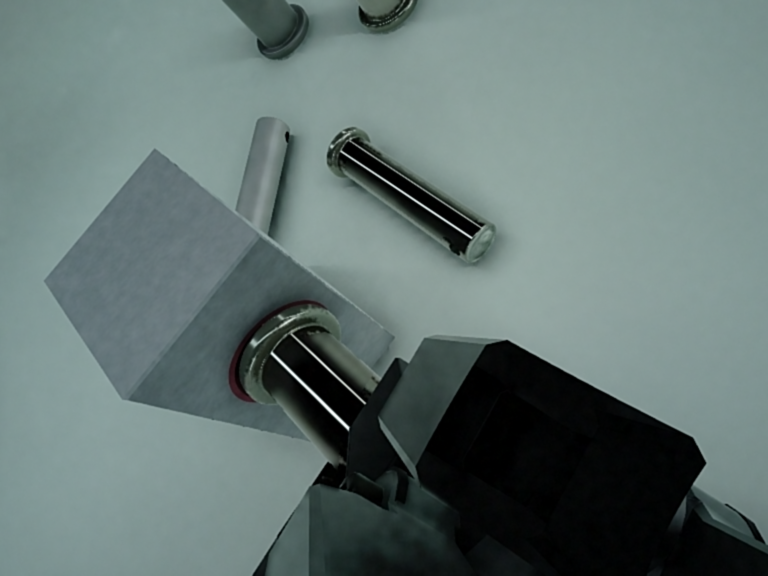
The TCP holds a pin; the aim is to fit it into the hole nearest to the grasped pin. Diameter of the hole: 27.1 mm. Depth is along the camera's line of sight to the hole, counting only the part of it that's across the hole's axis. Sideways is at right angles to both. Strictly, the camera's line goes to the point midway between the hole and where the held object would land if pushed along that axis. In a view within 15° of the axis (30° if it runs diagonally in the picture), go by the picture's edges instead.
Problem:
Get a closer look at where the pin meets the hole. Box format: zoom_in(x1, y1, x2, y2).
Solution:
zoom_in(200, 220, 450, 470)
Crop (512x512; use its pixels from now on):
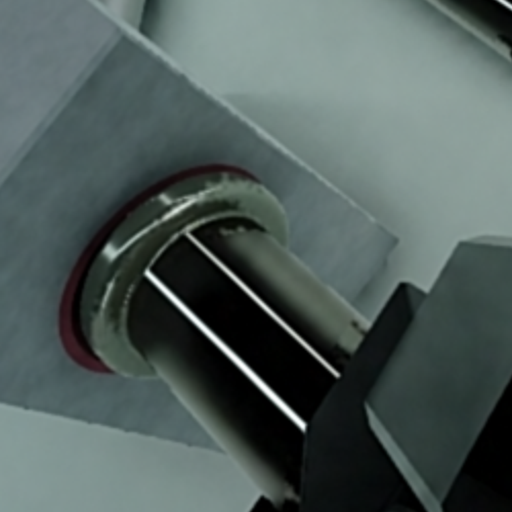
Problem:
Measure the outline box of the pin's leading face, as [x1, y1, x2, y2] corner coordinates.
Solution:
[76, 168, 272, 360]
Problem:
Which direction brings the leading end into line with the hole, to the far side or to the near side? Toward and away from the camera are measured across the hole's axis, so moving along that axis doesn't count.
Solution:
Far side
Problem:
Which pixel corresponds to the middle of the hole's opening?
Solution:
(171, 271)
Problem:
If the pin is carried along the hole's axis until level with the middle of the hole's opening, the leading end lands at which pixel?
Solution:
(164, 251)
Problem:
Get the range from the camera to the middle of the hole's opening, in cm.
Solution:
13.2 cm
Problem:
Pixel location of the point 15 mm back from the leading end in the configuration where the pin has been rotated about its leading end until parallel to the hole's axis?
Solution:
(260, 345)
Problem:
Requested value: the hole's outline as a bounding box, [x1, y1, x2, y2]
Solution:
[71, 176, 260, 363]
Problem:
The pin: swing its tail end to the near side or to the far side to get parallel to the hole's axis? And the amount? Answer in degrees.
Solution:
3.1° to the far side
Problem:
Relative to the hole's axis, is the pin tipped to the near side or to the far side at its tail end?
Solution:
Near side
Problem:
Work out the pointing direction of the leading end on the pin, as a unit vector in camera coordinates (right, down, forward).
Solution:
[-0.66, -0.49, 0.58]
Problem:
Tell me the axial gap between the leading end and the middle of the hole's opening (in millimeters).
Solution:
3
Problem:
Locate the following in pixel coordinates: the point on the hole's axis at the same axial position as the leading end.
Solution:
(188, 287)
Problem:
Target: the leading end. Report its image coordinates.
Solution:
(180, 267)
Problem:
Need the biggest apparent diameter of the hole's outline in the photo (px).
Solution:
230
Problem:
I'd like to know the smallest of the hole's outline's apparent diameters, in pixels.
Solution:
132
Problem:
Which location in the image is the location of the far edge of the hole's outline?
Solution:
(215, 314)
